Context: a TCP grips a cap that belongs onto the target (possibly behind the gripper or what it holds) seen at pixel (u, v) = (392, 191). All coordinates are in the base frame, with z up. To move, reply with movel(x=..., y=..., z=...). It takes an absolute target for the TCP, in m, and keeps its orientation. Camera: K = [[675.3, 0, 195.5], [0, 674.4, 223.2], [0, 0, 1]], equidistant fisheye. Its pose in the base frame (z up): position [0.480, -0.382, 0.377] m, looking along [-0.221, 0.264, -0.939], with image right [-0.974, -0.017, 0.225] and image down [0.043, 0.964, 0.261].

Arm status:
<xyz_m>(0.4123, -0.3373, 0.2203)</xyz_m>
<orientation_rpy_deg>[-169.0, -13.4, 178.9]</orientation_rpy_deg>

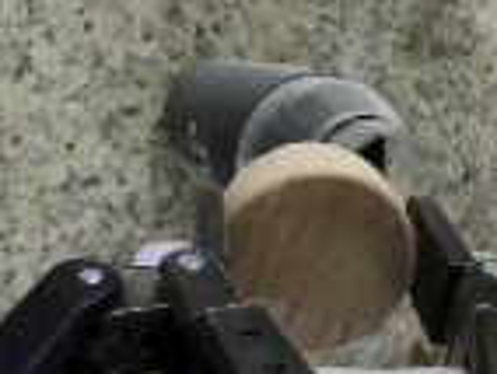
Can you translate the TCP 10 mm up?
movel(x=0.4123, y=-0.3373, z=0.2303)
